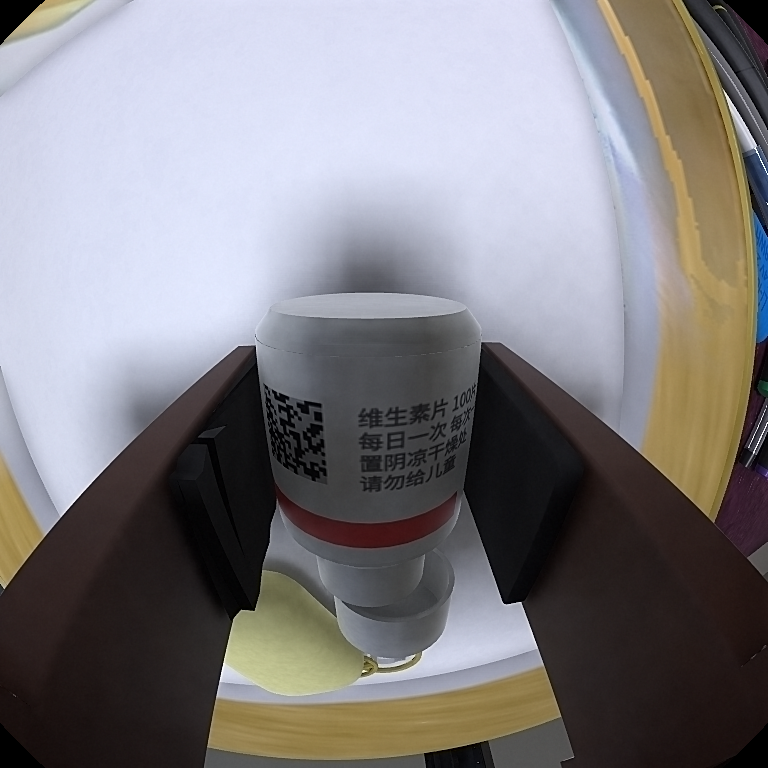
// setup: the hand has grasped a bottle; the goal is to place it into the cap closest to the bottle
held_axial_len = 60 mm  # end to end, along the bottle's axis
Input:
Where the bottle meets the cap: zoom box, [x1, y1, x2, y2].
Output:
[80, 240, 550, 710]
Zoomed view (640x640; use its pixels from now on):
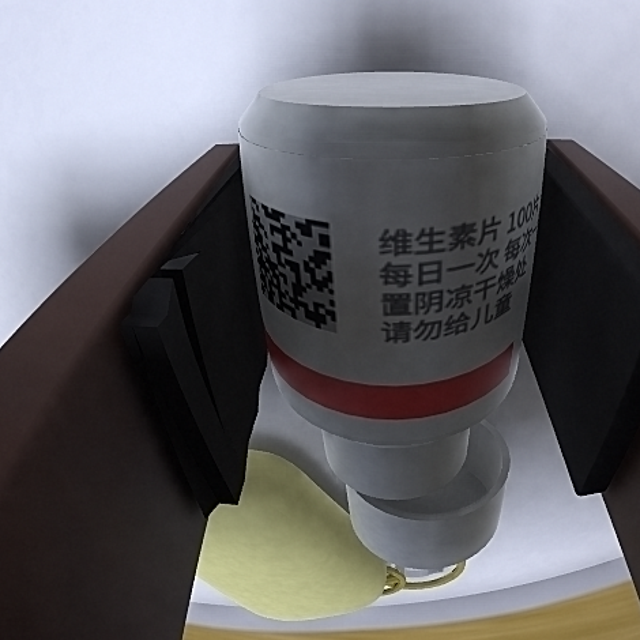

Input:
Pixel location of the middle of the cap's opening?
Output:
[426, 455]

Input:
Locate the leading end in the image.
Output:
[396, 442]

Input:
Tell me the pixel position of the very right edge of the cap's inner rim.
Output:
[502, 453]

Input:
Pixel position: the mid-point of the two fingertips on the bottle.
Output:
[395, 233]

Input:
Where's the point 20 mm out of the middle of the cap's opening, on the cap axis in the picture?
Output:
[429, 371]

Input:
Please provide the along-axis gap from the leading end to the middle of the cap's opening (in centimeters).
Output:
0.46

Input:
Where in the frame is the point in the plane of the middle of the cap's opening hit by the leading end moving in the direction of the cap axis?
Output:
[396, 460]

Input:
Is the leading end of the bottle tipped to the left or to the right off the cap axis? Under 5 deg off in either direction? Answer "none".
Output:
none

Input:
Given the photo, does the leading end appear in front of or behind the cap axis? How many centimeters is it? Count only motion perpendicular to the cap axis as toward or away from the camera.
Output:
0.12 cm in front

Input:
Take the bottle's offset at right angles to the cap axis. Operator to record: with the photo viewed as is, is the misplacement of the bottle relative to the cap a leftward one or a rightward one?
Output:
Leftward

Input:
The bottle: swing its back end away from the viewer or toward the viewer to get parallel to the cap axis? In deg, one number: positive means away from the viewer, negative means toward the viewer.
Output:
4.1

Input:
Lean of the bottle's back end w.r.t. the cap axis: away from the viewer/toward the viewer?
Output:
toward

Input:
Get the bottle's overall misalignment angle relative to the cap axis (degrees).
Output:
4.1
